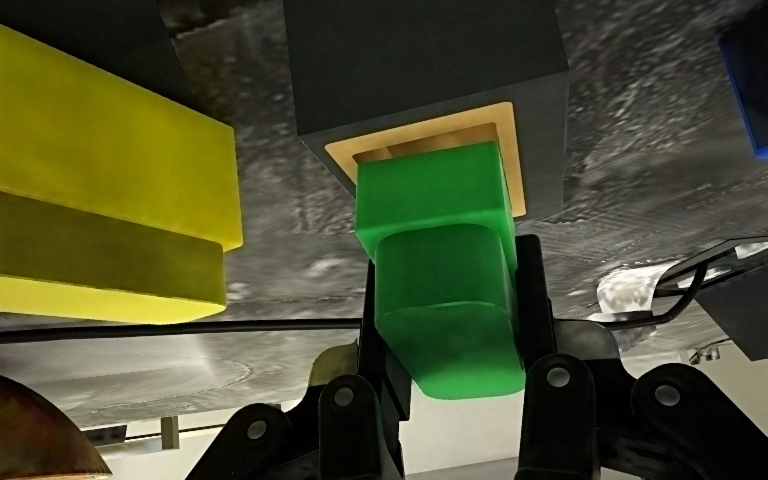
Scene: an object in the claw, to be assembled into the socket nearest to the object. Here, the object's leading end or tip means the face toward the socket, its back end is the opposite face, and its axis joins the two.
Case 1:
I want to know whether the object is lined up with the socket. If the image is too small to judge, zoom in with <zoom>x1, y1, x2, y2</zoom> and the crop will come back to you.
<zoom>290, 0, 720, 430</zoom>
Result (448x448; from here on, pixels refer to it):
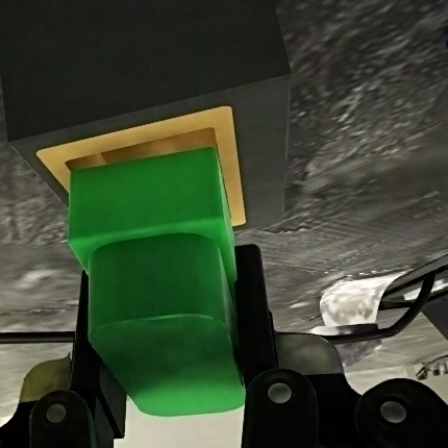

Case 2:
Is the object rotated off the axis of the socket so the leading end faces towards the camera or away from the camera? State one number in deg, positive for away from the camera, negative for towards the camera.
15

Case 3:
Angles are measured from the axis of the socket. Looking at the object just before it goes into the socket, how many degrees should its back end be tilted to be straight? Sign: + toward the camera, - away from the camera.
-15°

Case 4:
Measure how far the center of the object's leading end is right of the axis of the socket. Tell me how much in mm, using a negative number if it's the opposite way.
0

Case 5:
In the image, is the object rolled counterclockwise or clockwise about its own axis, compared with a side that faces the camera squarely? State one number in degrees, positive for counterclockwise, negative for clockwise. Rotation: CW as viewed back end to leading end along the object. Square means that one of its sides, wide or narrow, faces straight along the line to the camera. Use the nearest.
9

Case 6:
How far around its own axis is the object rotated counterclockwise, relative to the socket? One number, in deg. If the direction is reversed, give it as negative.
1

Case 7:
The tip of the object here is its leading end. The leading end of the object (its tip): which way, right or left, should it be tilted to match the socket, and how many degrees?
Left, 6°
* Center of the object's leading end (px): (168, 236)
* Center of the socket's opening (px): (160, 194)
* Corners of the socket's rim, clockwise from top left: (62, 161), (214, 126), (231, 218), (124, 240)
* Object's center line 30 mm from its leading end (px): (174, 350)
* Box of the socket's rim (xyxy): [62, 126, 231, 240]
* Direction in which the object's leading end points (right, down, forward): [0.00, -0.86, 0.52]
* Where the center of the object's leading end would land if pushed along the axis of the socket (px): (160, 194)
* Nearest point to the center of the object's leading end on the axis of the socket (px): (167, 236)
